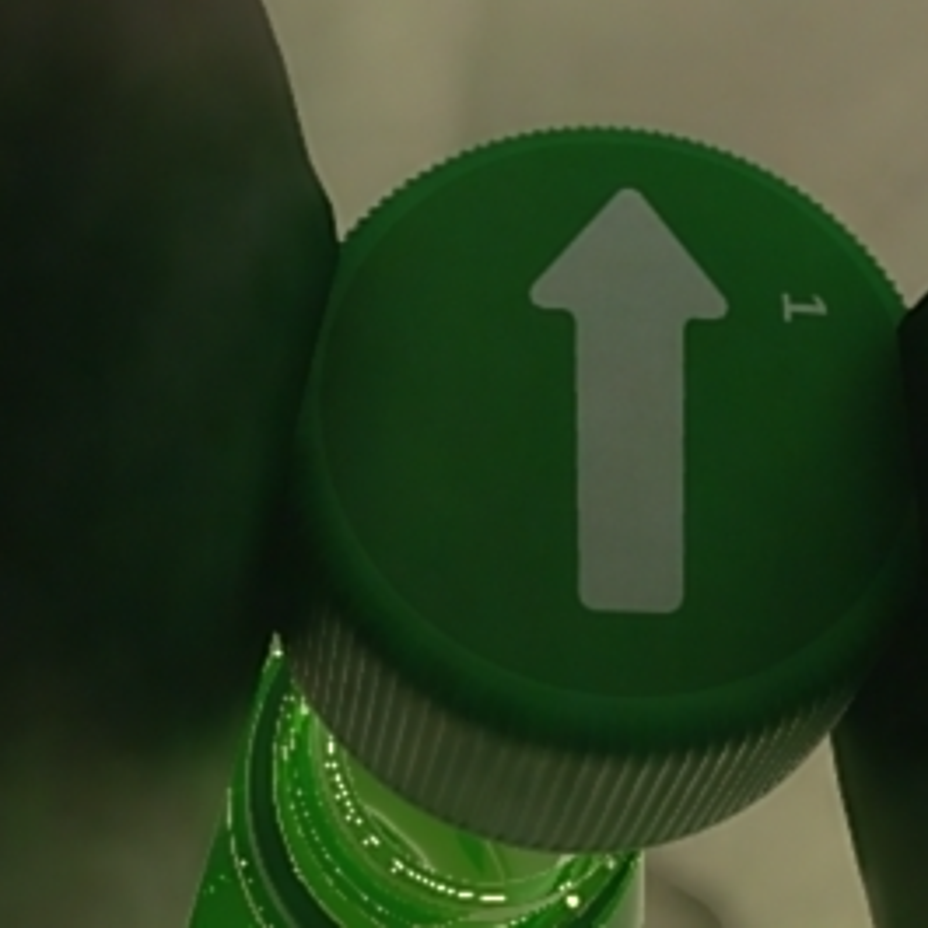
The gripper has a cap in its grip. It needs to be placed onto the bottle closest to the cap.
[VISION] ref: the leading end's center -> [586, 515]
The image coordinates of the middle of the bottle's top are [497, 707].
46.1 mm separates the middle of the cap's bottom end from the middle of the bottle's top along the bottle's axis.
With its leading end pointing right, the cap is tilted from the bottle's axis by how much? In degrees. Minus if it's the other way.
7
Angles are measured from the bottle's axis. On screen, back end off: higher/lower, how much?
Higher, 3°
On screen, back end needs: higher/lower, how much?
Lower, 3°
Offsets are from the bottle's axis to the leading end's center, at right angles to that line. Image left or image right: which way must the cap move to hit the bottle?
Image right
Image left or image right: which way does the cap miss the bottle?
Image left
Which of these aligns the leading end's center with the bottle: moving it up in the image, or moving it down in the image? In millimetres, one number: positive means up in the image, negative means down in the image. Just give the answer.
5
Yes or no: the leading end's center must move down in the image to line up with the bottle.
No
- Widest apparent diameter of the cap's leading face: 624 px
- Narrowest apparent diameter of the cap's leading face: 601 px
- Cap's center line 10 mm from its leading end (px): [620, 414]
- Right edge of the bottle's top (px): [666, 727]
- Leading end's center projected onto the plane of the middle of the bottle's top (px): [401, 778]
